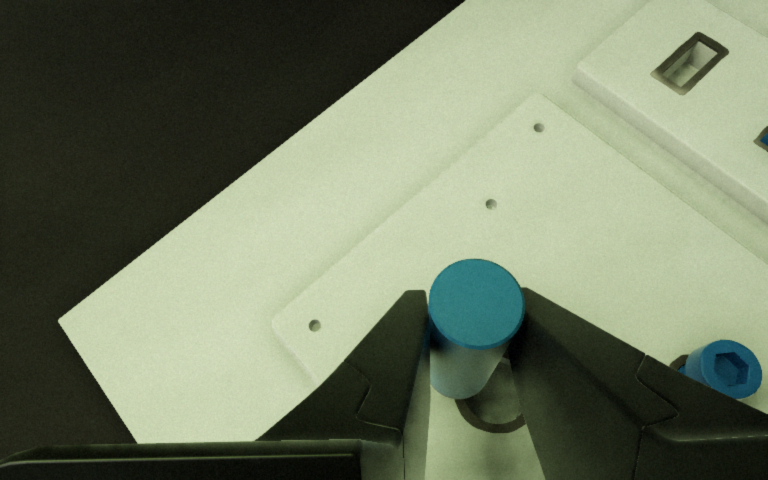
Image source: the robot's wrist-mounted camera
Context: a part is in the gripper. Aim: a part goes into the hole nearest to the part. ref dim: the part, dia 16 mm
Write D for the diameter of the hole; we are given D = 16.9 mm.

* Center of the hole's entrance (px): (495, 388)
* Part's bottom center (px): (456, 366)
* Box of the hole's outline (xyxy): [462, 355, 529, 423]
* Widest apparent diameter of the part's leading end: 66 px
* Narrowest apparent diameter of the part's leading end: 63 px
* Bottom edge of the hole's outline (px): (498, 424)
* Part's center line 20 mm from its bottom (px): (463, 345)
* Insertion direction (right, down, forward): [0.08, 0.38, 0.92]
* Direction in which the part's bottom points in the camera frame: [0.05, 0.43, 0.90]

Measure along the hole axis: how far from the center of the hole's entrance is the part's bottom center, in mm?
Hard to tell from nearly end-on: roughly 1 to 17 mm. A look from the side would help.
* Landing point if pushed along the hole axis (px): (455, 370)

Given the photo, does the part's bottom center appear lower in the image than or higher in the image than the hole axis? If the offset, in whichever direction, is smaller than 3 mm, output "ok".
Higher

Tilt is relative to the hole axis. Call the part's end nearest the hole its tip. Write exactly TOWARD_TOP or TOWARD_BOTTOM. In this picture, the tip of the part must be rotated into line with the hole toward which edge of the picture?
TOWARD_TOP

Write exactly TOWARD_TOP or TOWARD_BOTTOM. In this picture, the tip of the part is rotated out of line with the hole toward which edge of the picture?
TOWARD_BOTTOM

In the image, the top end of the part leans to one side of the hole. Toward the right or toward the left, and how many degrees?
Toward the right, 2°
